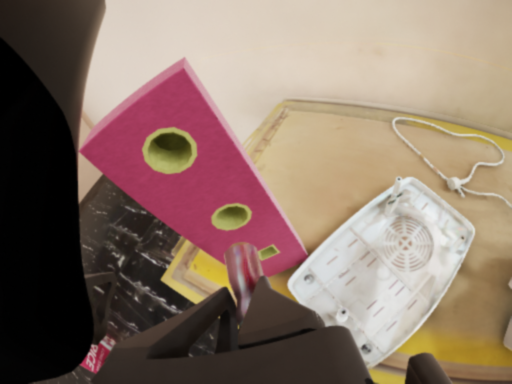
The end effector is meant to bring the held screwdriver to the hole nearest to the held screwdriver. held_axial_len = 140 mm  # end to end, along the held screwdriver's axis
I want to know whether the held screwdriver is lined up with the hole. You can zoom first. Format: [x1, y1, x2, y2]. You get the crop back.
[110, 140, 310, 340]
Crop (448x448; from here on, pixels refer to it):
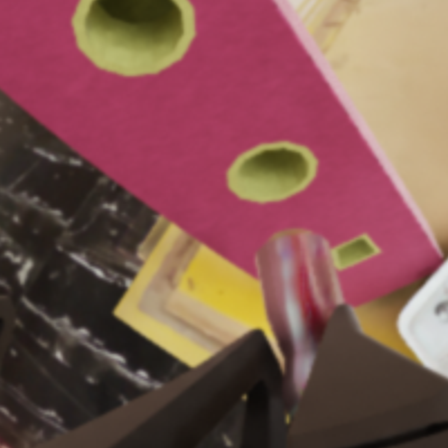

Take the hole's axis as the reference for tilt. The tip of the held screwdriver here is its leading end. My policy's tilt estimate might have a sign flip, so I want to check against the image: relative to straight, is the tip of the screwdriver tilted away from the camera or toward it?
The tip is tilted toward the camera.

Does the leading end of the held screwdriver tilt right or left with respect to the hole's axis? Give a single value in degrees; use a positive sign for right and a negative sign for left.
+2

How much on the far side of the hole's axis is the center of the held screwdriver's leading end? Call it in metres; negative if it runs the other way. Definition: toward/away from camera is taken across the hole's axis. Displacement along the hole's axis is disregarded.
-0.0140

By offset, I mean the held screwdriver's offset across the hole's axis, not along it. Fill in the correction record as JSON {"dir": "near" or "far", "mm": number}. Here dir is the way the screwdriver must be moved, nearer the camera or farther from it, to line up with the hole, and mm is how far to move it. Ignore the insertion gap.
{"dir": "far", "mm": 14.0}

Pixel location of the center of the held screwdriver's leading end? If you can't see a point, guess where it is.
(289, 238)

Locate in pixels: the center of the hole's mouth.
(272, 174)

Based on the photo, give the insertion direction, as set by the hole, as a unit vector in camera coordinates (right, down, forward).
[-0.25, -0.69, 0.68]

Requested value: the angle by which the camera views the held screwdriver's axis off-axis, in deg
64°

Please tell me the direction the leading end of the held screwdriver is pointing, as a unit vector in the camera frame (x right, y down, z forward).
[-0.22, -0.75, 0.62]

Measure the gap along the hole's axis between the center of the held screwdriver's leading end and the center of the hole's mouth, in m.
0.0355 m

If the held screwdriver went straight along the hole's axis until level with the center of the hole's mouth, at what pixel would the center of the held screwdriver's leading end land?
(266, 147)
